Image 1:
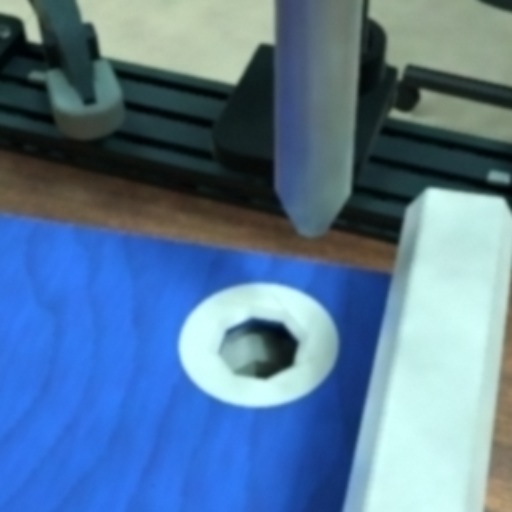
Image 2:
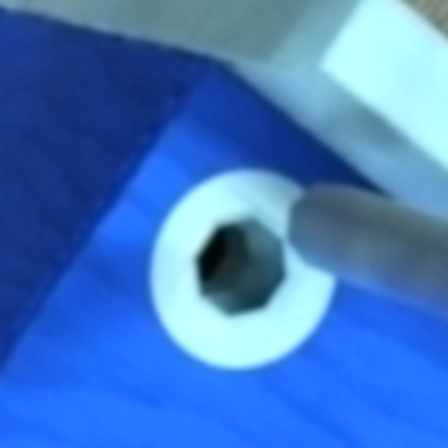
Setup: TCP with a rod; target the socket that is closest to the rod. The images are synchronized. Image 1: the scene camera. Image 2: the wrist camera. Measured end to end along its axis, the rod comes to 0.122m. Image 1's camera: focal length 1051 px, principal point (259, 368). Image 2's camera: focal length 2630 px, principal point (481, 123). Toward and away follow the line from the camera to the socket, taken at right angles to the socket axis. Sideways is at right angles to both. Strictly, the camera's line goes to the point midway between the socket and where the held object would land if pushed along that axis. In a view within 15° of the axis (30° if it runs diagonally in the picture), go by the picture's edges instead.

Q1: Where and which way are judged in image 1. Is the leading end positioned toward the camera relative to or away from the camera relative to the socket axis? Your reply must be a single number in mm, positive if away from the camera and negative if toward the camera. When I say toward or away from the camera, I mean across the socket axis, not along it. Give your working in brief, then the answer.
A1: Image 1: leading end at (311, 228), socket at (259, 342)
Image 2: leading end at (303, 219), socket at (245, 268)
Let g be the gap along the axis, d the offset away from image 1's camera, and s the offset to the right in image 1
s ≈ 5.8 mm
In image 1 it looks 11.7 mm out along the axis: 0.64 g + 0.77 d - 0.03 s = 11.7
In image 2 it looks 3.0 mm out along the axis: 0.42 g - 0.91 d + 0.01 s = 3.0
Solving: g = 14.4 mm, d = 3.4 mm
=> +3.4
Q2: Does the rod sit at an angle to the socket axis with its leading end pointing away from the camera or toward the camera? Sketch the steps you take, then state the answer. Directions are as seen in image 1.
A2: If it were straight, the rod would be seen about 46° from end-on
It's seen about 48° from end-on
Its tail end leans 48 - 46 = 2° away from the camera, so its leading end points toward the camera
=> Toward
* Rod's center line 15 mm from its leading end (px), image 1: (315, 108)
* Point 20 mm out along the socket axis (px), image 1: (254, 212)
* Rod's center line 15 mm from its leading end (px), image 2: (374, 242)
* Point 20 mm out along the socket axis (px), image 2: (337, 306)
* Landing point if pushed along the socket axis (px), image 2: (238, 196)
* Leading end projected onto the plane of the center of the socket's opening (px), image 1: (309, 319)
